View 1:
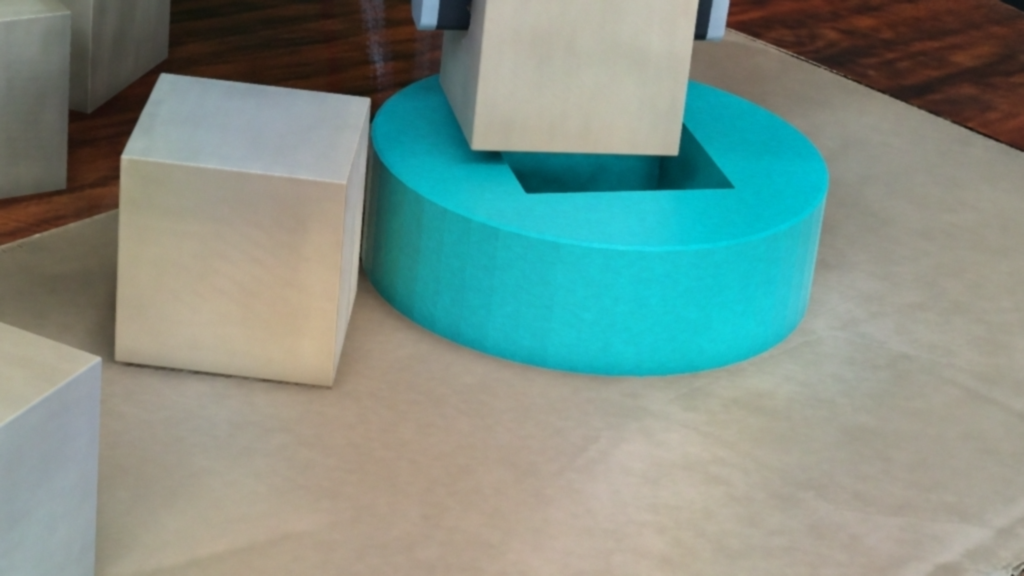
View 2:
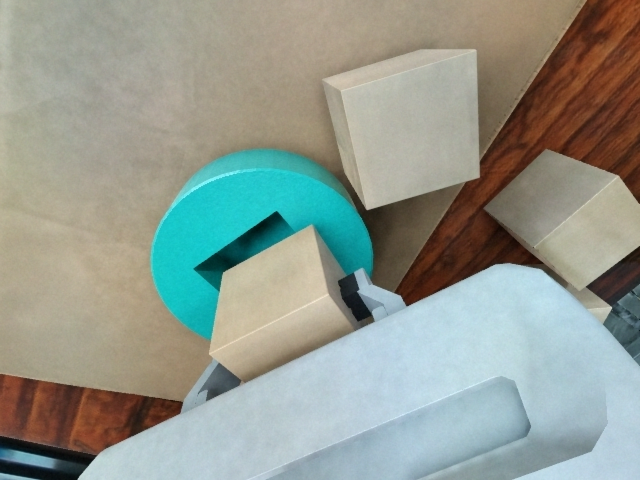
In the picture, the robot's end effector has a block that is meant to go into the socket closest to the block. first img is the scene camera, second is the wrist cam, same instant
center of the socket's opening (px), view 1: (600, 146)
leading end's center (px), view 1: (555, 118)
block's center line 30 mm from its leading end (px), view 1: (566, 20)
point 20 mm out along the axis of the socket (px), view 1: (608, 83)
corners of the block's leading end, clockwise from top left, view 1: (438, 82), (633, 88), (678, 156), (470, 151)
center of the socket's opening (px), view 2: (267, 274)
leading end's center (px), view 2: (292, 281)
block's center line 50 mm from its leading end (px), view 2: (300, 346)
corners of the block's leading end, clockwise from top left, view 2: (222, 272), (312, 223), (355, 289), (276, 328)
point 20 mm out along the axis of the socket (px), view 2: (266, 294)
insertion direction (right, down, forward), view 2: [-0.12, -0.49, 0.86]
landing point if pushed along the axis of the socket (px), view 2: (292, 277)
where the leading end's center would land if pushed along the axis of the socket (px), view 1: (554, 131)
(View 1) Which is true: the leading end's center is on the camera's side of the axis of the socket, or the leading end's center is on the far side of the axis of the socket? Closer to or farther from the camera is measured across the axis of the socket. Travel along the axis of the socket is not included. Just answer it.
far side
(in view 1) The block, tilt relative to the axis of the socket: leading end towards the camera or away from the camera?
towards
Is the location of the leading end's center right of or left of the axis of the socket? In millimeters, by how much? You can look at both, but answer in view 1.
left, 14.0 mm
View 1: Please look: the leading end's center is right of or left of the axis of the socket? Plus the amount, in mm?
left, 14.0 mm
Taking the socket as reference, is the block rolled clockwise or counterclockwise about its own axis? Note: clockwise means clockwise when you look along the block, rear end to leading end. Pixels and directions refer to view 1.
clockwise
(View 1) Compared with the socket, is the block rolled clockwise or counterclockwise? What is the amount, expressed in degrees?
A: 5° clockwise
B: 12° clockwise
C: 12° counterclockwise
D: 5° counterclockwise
A
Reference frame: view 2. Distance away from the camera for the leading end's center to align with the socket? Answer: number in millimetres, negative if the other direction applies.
-3.0
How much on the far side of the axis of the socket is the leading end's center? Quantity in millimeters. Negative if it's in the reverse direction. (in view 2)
3.0
